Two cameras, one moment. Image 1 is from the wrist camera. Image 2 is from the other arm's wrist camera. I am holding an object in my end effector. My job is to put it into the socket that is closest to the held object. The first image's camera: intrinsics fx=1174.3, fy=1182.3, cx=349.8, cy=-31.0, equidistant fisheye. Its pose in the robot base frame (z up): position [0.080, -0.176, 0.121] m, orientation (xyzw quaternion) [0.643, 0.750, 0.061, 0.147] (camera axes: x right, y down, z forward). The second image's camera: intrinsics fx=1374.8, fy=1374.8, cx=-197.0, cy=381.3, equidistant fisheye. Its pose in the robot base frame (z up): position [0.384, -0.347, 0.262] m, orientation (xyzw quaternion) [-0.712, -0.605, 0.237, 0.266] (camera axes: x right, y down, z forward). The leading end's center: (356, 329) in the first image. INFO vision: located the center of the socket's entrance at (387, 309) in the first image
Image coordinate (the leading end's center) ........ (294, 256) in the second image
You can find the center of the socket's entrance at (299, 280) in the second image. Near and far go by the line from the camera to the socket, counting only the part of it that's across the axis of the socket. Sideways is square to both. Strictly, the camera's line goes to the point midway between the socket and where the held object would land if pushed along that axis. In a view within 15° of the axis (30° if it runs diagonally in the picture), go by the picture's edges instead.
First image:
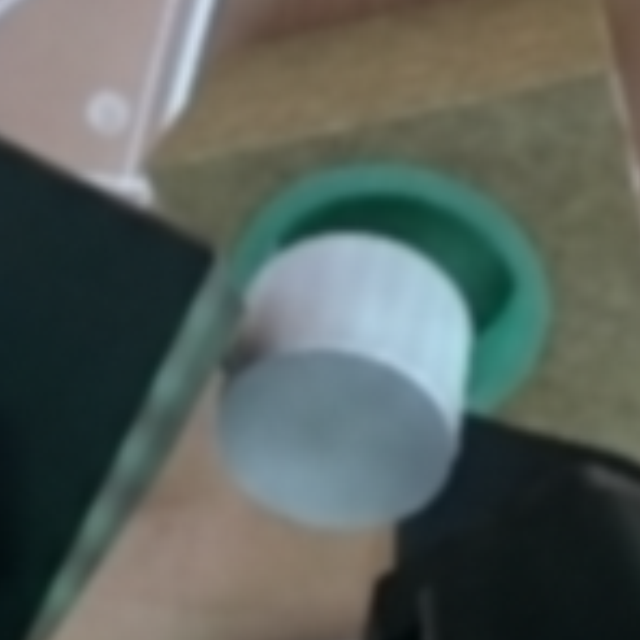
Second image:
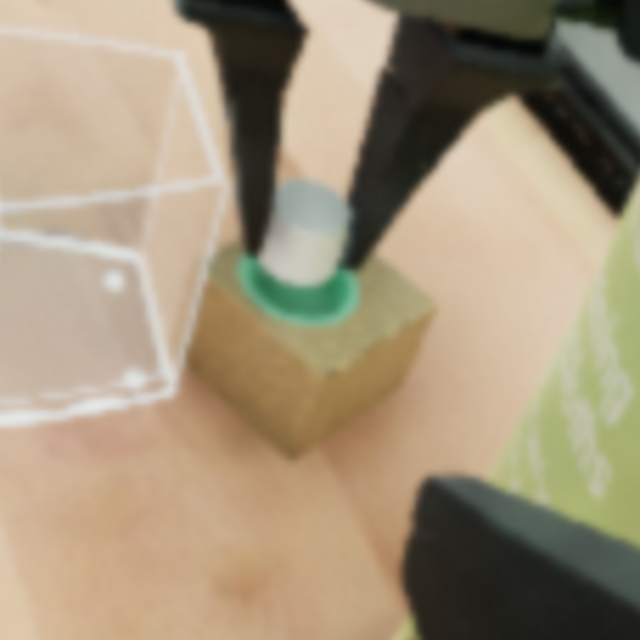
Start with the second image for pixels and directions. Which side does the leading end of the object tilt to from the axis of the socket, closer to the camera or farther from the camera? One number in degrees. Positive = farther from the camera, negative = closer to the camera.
0
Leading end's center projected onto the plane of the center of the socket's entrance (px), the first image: (365, 290)
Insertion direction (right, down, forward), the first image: [0.14, -0.28, 0.95]
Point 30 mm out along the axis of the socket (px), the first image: (347, 492)
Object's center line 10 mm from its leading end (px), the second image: (304, 228)

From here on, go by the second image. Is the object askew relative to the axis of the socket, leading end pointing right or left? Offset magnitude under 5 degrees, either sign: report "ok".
ok
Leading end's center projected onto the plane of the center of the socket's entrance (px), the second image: (288, 276)
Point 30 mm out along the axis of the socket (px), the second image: (325, 196)

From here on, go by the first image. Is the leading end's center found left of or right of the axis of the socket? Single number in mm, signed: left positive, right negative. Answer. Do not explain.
3
